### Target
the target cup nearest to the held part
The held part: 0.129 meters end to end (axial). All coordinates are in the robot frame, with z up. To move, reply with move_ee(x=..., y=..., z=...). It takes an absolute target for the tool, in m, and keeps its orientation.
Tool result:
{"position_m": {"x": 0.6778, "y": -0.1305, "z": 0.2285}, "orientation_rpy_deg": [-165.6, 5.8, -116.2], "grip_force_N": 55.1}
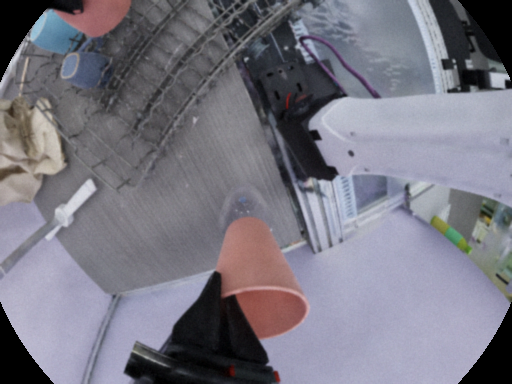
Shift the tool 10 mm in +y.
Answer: move_ee(x=0.6778, y=-0.1205, z=0.2285)
